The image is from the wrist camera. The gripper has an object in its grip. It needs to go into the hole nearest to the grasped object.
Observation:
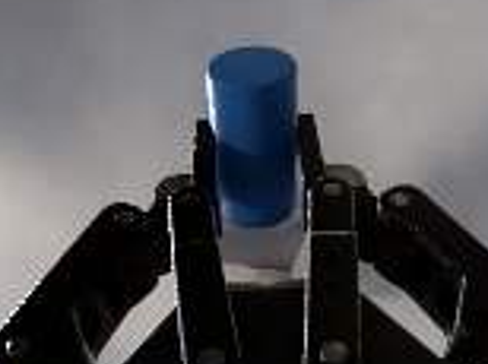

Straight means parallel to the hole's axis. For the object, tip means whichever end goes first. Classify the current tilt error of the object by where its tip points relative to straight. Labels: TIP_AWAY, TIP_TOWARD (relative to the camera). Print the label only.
TIP_AWAY
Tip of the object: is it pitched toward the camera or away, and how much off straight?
Away, 13°
